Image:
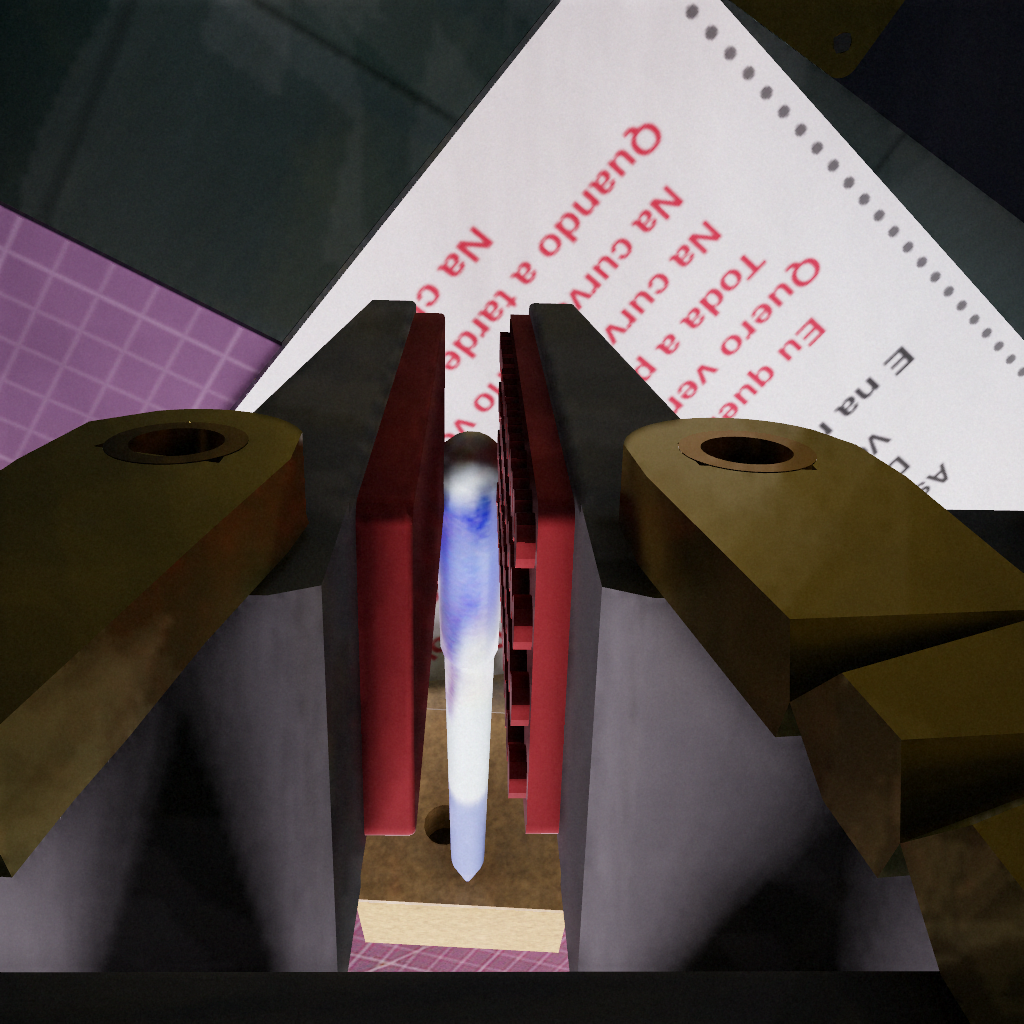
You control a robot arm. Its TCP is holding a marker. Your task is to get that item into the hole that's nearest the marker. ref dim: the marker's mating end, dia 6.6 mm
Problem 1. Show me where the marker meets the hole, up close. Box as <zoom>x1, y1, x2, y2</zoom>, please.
<zoom>340, 760, 600, 1020</zoom>
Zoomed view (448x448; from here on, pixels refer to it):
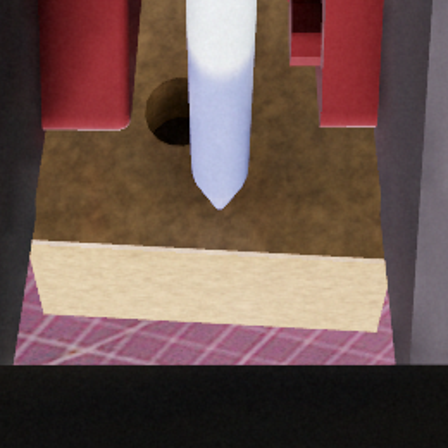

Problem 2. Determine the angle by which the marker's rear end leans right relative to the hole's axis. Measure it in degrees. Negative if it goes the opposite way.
0

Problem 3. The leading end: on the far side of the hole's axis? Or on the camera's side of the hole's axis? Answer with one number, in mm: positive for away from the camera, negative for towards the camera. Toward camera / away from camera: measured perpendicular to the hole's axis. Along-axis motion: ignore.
-13.4

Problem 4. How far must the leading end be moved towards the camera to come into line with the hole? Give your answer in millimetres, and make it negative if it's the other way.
-13.4

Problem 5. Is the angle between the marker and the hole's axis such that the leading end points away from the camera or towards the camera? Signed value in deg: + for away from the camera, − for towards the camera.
3

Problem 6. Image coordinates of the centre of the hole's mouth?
(180, 111)

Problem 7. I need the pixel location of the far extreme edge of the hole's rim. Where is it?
(179, 77)

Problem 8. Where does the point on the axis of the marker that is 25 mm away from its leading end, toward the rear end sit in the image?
(220, 140)

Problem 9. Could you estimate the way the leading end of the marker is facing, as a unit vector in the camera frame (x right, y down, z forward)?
[-0.04, 0.58, 0.81]

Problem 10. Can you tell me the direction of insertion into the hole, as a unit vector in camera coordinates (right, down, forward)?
[-0.04, 0.62, 0.78]

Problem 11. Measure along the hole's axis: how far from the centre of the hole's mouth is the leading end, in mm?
2.6 mm

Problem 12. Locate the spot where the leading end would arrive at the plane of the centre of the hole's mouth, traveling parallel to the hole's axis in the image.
(219, 209)

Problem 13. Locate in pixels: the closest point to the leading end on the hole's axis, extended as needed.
(179, 103)

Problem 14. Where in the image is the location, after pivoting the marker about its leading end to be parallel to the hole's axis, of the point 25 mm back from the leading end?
(220, 129)
